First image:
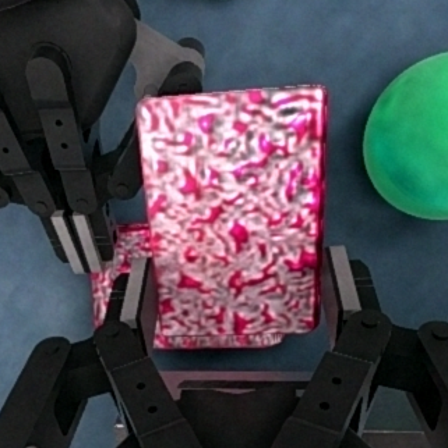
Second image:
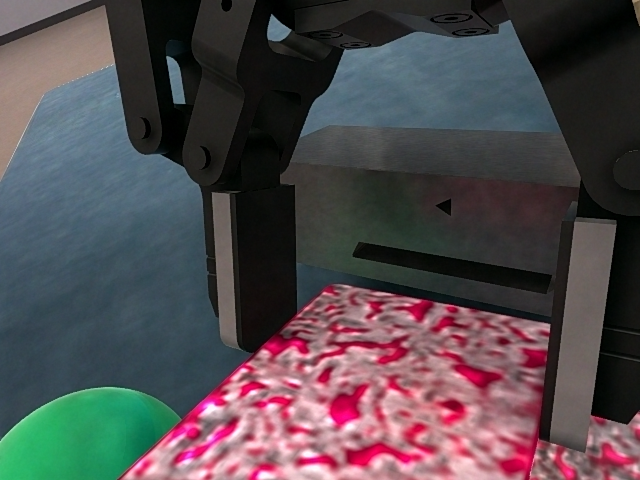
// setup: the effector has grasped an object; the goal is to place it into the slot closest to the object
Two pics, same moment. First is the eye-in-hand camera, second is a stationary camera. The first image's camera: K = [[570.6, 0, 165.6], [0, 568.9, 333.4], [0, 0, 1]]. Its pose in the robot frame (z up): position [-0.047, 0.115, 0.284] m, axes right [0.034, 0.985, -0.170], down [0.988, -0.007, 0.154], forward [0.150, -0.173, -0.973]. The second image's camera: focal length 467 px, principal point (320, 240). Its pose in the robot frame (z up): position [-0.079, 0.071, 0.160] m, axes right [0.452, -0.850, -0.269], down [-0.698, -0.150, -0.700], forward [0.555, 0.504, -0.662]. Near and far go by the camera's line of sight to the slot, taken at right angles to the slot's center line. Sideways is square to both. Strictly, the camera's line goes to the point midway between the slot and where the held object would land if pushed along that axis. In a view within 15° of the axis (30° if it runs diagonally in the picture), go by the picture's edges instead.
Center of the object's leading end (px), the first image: (239, 334)
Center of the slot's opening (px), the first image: (252, 384)
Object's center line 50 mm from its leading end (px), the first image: (235, 210)
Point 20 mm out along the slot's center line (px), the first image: (251, 343)
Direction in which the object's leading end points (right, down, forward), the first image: [0.10, 0.86, 0.50]
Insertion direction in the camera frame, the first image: [0.09, 0.87, 0.49]
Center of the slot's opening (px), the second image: (444, 265)
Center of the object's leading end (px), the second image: (429, 305)
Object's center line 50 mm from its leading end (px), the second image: (331, 450)
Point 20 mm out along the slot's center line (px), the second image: (420, 298)
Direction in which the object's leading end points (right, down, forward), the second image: [0.52, -0.39, 0.76]
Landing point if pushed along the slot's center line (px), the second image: (458, 262)
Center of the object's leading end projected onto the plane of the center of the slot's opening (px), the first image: (241, 387)
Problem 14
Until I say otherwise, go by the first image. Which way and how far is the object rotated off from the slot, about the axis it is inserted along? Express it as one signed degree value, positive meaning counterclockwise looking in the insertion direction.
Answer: +2.3°
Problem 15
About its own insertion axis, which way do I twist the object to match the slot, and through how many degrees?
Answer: Clockwise, through 2.3 degrees.
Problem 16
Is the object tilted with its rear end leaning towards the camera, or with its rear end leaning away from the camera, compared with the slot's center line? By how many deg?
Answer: Towards, 0.5°
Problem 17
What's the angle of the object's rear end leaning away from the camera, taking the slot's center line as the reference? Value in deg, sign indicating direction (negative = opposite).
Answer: -0.5
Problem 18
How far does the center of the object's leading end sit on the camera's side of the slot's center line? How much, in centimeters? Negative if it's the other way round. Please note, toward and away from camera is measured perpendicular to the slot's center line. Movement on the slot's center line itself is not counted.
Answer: 0.17
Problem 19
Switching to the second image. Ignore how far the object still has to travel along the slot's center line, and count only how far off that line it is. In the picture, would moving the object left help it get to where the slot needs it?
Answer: Yes
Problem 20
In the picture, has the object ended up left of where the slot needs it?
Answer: No
